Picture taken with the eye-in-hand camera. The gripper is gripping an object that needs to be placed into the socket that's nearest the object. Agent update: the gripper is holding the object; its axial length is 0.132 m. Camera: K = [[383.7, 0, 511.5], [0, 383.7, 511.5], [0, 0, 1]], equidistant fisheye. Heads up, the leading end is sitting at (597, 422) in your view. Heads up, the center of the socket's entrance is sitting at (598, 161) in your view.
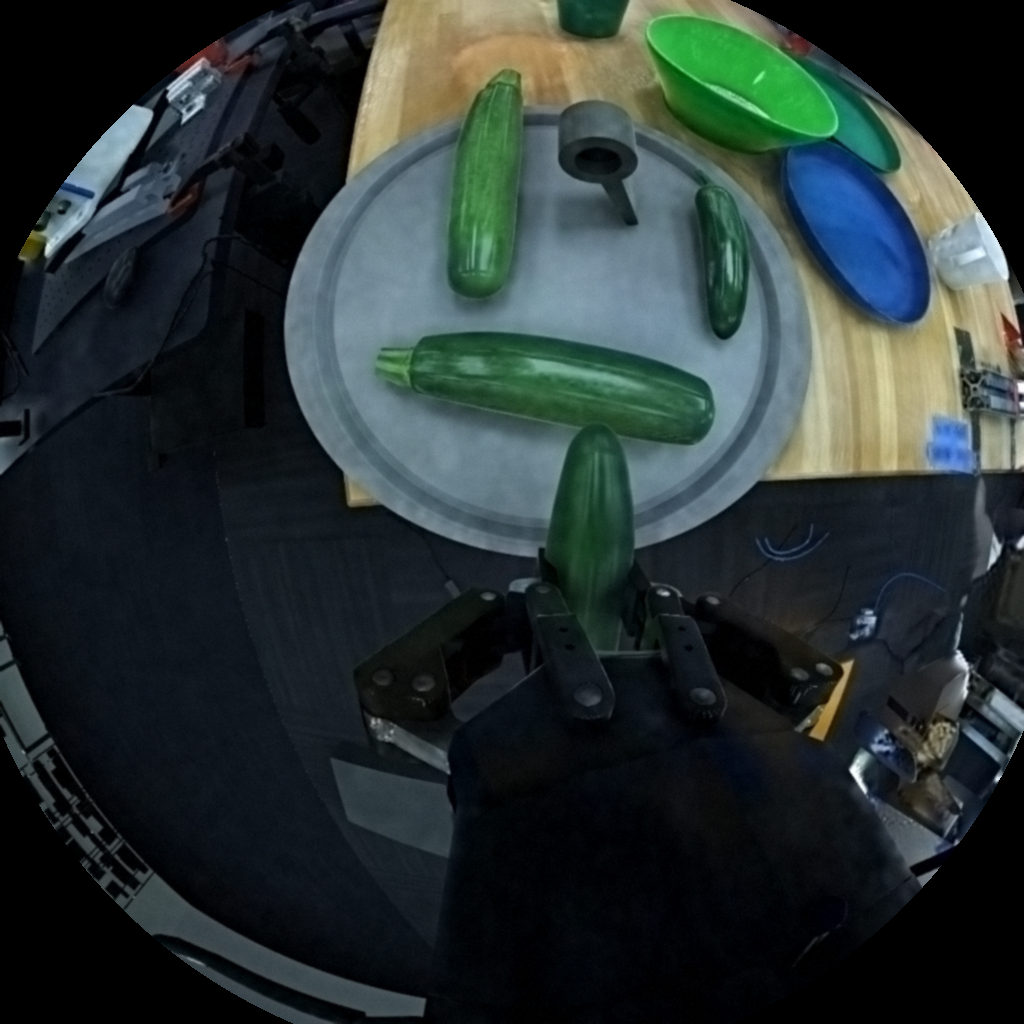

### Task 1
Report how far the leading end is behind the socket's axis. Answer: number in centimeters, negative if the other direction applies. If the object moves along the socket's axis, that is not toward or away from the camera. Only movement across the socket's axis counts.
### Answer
-1.0

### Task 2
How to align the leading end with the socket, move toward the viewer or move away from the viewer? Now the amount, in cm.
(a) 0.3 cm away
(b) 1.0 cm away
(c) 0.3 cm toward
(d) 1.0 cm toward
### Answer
b

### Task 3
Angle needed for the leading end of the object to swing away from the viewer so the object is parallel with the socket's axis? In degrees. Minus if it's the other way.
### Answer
5

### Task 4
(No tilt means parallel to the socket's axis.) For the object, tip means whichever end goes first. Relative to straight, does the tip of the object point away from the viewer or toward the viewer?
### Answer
toward

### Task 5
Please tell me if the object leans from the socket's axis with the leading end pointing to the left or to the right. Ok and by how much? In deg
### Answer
left, 1°

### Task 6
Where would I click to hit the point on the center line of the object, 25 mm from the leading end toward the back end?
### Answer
(595, 484)

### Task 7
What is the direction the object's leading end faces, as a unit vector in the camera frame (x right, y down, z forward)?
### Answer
[0.01, -0.97, -0.25]

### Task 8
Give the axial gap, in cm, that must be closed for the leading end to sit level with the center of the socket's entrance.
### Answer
13.9 cm

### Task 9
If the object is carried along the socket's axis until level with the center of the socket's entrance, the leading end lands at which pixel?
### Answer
(597, 148)
